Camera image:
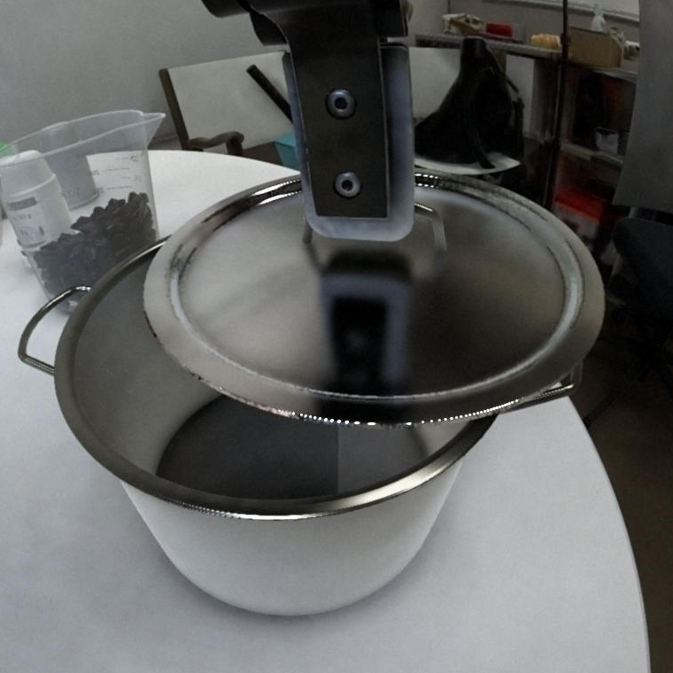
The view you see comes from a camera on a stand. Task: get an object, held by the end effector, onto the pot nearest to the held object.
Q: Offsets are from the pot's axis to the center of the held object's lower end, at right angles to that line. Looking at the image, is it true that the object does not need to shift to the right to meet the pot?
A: Yes

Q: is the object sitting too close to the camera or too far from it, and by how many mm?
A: too far from the camera, 11.6 mm

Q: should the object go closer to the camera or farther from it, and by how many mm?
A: closer to the camera, 11.6 mm

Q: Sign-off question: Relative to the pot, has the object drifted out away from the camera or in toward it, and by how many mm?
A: Out away from the camera, 11.6 mm

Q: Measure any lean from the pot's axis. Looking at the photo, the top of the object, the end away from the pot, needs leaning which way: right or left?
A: right
